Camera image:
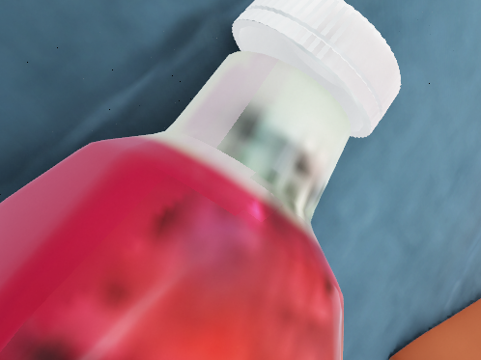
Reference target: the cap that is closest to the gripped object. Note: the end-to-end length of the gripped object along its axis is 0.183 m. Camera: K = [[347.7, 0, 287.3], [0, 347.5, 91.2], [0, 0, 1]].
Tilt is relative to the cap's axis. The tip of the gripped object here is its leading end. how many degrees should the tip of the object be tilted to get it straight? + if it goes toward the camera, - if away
+9°
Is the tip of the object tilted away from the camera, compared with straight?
Yes
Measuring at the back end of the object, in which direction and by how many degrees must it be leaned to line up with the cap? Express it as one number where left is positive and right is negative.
+7°
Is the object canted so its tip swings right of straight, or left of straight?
Left
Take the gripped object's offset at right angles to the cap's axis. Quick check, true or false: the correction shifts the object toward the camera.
True
